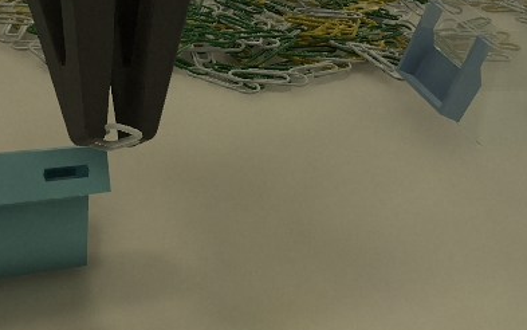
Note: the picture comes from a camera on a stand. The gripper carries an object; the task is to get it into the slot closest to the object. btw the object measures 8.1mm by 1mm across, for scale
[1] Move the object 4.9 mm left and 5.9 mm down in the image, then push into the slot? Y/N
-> No. Tilt the object's tail end 5 degrees down in the image, pivoting on its leading end. Twist it 24 degrees counterclockwise, as seen from its tail end. Then make that move, and slide it straight in.
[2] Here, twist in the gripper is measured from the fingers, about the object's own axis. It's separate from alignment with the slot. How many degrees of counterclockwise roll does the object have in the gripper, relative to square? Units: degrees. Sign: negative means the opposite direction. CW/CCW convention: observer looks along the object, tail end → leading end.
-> -18
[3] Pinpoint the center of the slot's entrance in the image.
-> x=66, y=173
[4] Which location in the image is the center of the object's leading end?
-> x=90, y=144
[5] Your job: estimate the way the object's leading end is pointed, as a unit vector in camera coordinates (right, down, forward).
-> [-0.41, 0.03, 0.91]
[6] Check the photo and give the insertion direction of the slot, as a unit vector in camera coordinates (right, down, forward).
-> [-0.42, -0.06, 0.91]
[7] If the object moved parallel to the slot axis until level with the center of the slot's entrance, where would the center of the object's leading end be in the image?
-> x=89, y=144
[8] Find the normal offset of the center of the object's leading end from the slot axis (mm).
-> 7.6 mm
